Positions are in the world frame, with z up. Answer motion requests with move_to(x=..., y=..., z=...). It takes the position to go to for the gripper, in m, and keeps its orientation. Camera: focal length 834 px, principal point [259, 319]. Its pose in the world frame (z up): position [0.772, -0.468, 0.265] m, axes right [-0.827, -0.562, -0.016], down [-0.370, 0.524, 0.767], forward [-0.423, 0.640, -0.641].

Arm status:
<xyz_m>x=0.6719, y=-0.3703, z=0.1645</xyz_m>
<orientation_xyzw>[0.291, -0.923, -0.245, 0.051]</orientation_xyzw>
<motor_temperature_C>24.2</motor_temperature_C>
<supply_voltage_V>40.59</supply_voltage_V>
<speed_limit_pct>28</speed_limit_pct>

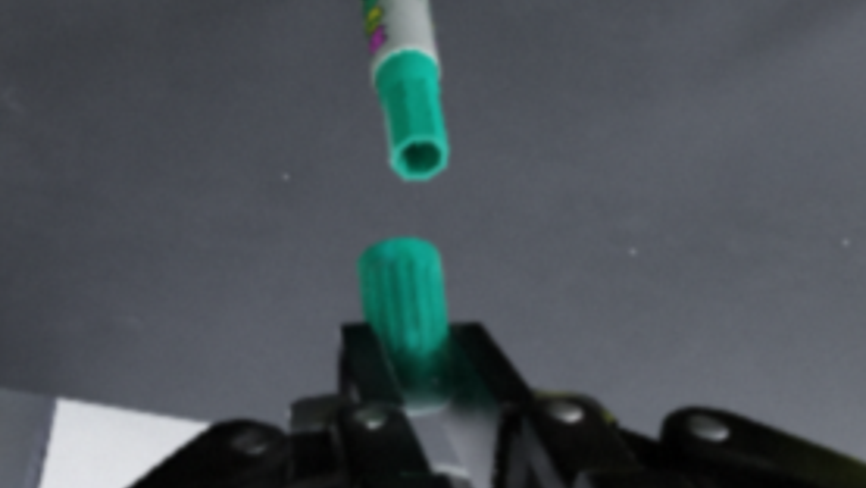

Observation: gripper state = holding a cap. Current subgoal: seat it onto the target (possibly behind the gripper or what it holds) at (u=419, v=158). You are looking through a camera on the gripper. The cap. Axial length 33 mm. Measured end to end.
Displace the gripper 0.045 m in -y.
move_to(x=0.6719, y=-0.4153, z=0.1645)

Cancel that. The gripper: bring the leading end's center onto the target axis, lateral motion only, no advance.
move_to(x=0.6699, y=-0.3790, z=0.1645)
